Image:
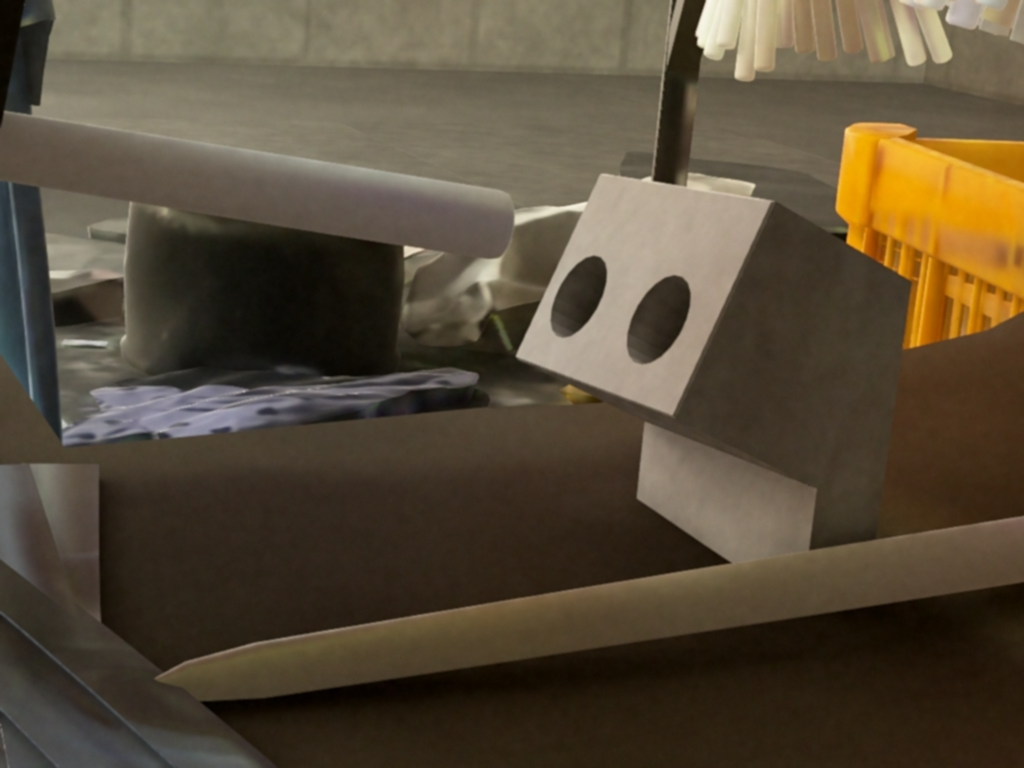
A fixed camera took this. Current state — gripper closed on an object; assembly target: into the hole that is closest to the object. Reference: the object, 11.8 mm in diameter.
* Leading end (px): [506, 226]
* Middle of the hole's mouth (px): [658, 319]
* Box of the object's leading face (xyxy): [496, 193, 517, 259]
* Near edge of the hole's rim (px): [681, 331]
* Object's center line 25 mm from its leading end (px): [363, 203]
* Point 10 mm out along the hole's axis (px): [614, 296]
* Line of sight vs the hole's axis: 59°
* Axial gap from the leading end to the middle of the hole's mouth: 3.40 cm
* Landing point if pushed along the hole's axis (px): [659, 308]
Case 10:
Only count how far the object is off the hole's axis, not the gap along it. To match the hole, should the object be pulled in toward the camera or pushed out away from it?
Pulled in
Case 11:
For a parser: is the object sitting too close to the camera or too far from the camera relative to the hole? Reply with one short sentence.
It is too far from the camera.
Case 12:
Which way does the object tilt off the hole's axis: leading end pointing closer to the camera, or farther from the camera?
Closer
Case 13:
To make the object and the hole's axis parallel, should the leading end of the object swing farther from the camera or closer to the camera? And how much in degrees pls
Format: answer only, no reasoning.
8° farther
